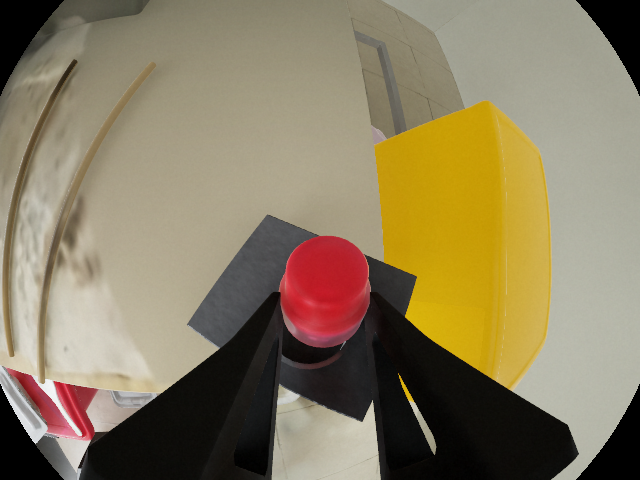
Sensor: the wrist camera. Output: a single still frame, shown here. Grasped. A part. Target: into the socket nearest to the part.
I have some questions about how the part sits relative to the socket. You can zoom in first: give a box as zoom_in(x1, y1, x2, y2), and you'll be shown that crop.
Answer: zoom_in(220, 190, 440, 410)
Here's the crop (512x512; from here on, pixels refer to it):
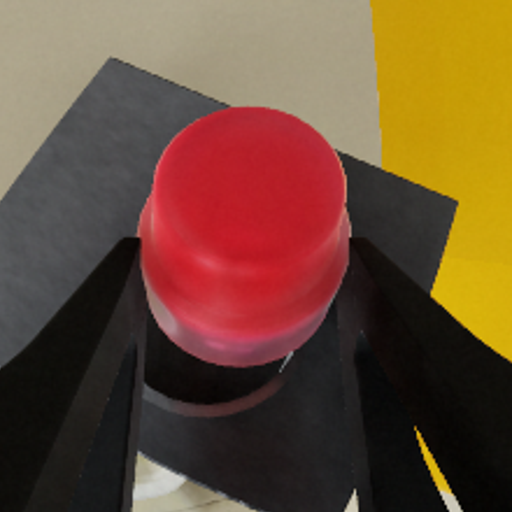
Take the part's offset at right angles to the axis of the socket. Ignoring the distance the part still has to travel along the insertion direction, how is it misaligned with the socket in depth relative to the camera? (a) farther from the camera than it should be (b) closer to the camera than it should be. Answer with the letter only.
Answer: a
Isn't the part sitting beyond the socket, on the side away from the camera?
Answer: Yes
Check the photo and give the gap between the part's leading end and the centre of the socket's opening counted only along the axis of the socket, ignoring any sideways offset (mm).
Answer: 4 mm
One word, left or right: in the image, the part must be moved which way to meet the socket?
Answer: left
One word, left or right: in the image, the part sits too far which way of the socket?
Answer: right
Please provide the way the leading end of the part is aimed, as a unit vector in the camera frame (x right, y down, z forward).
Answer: [-0.03, 0.68, 0.74]
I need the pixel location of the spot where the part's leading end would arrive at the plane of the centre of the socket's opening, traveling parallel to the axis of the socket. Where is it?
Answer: (239, 281)
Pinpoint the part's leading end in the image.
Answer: (240, 274)
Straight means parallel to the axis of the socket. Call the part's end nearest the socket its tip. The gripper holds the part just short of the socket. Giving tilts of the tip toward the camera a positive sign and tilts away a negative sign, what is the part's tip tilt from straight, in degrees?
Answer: +8.1°
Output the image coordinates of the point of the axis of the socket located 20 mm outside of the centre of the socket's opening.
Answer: (206, 272)
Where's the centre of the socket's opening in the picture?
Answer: (207, 306)
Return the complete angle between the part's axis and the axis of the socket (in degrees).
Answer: 8.1°
